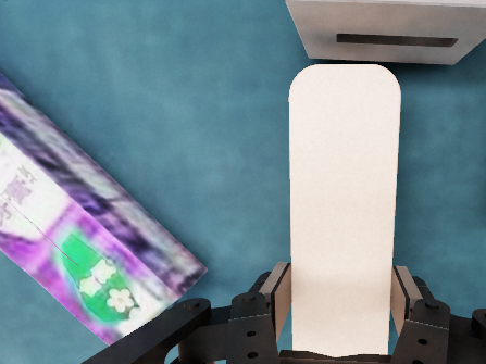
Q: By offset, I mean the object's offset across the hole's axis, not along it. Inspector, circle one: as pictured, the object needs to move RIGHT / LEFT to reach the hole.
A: Right
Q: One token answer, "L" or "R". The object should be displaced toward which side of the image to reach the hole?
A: R
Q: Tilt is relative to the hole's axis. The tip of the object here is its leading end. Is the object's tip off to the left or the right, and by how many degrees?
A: The left, 3.1°
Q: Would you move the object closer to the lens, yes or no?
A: No
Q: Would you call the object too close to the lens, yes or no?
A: Yes
